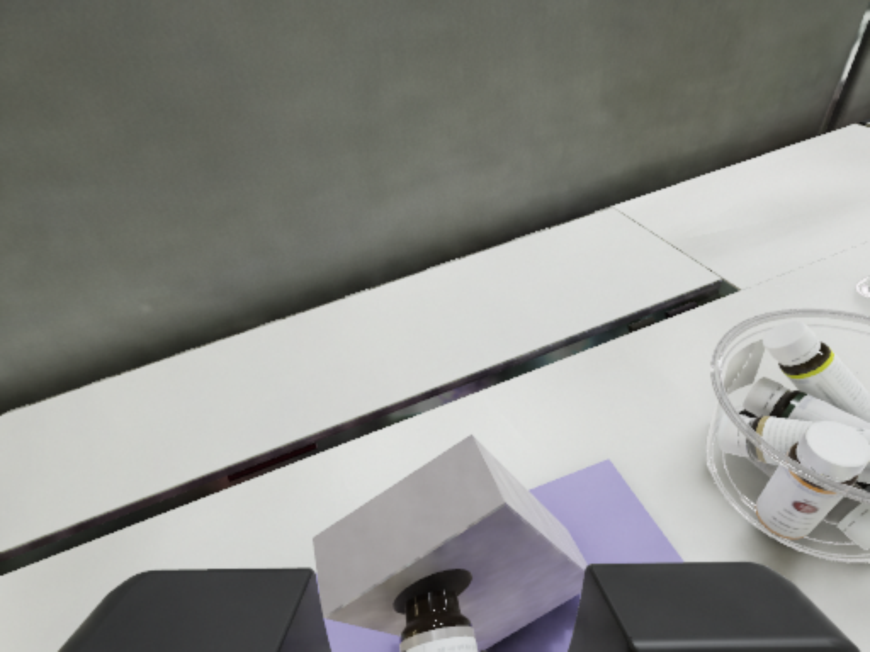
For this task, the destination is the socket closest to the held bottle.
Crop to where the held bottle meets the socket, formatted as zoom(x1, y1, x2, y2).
zoom(350, 482, 520, 652)
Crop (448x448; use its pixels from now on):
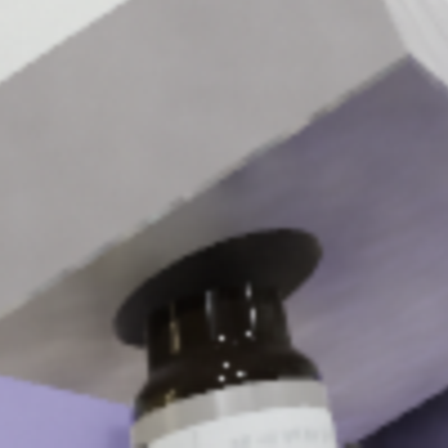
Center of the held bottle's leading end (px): (213, 311)
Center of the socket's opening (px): (220, 290)
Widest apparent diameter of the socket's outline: 225 px
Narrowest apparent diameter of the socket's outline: 86 px
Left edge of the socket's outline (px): (114, 334)
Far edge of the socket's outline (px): (231, 329)
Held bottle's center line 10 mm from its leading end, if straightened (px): (238, 395)
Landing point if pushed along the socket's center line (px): (208, 294)

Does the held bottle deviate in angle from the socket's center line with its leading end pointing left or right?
Right

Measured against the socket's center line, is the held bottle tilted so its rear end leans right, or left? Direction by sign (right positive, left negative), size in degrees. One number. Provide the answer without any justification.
-9

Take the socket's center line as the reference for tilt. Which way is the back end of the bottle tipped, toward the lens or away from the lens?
Away from the lens

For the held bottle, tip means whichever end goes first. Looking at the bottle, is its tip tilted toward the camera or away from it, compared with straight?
toward
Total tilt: 10 degrees
